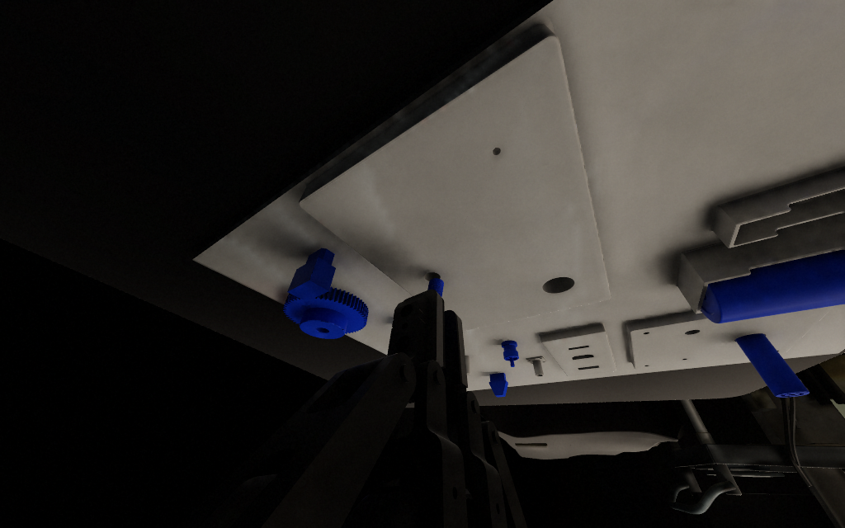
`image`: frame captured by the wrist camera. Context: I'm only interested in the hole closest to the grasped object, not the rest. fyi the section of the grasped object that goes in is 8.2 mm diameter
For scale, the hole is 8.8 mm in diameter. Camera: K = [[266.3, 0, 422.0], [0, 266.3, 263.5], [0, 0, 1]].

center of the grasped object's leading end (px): (436, 282)
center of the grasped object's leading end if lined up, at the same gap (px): (432, 285)
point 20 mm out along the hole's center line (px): (431, 308)
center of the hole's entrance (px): (432, 277)

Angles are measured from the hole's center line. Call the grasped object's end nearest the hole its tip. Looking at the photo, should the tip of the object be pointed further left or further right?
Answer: It should be pointed further left.

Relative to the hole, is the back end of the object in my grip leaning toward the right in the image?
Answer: No
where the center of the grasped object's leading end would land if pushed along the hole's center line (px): (436, 274)
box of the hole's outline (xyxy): [424, 272, 440, 281]
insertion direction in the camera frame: [0.04, -0.79, 0.61]
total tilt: 9 degrees
